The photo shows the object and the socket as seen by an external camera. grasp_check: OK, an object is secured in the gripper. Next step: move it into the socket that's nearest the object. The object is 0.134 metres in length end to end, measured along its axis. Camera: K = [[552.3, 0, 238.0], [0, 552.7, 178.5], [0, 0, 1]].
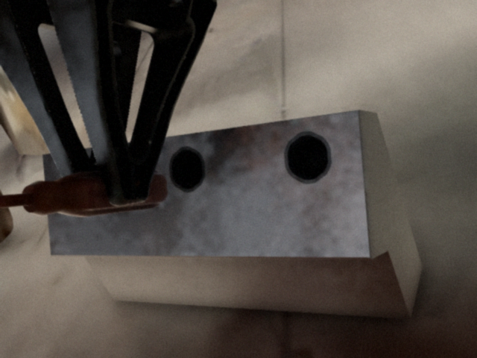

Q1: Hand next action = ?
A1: Shift the object 6 mm up in the image and 4 mm toward the camera. Then push it straight in.

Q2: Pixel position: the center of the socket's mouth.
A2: [186, 169]

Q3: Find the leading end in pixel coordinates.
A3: [156, 187]

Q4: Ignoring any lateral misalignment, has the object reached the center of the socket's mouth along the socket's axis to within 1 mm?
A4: no

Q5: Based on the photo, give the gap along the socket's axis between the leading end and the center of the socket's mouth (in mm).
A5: 14 mm

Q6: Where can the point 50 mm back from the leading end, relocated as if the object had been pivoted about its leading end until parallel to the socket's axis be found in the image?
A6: [42, 198]

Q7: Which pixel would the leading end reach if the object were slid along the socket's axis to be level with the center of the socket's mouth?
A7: [180, 185]

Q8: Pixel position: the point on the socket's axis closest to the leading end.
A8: [162, 170]
